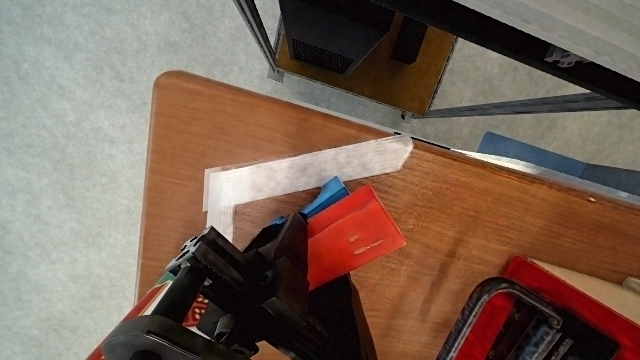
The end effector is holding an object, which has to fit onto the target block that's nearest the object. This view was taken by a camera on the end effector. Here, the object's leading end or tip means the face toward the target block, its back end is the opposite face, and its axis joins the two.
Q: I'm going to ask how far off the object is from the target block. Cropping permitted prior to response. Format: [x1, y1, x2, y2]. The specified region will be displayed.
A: [200, 110, 450, 360]
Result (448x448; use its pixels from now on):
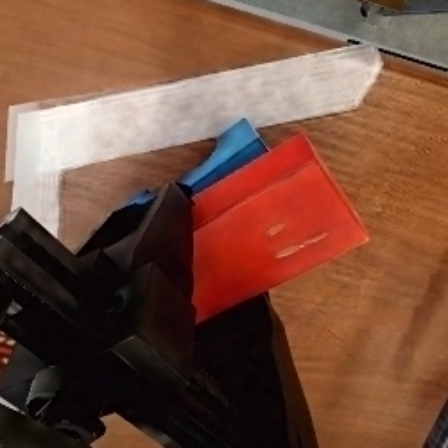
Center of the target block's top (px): [208, 225]
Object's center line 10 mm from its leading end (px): [193, 269]
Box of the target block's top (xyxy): [105, 135, 310, 306]
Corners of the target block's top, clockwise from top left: [105, 246], [258, 135], [310, 204], [163, 306]
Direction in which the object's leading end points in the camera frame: [0.00, -0.42, 0.91]
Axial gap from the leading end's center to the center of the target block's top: 9.8 mm
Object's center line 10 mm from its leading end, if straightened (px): [196, 264]
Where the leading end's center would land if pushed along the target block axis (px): [194, 226]
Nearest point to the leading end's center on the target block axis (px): [210, 242]
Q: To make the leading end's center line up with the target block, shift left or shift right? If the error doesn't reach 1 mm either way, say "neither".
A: Right
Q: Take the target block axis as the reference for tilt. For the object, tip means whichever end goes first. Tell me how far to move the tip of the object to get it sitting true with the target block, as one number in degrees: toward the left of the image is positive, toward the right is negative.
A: 5°
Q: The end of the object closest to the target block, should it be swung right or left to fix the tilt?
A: It should be swung left.
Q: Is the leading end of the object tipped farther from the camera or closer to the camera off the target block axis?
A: Closer
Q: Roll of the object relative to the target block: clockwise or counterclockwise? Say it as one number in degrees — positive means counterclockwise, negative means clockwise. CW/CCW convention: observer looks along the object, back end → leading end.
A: -1
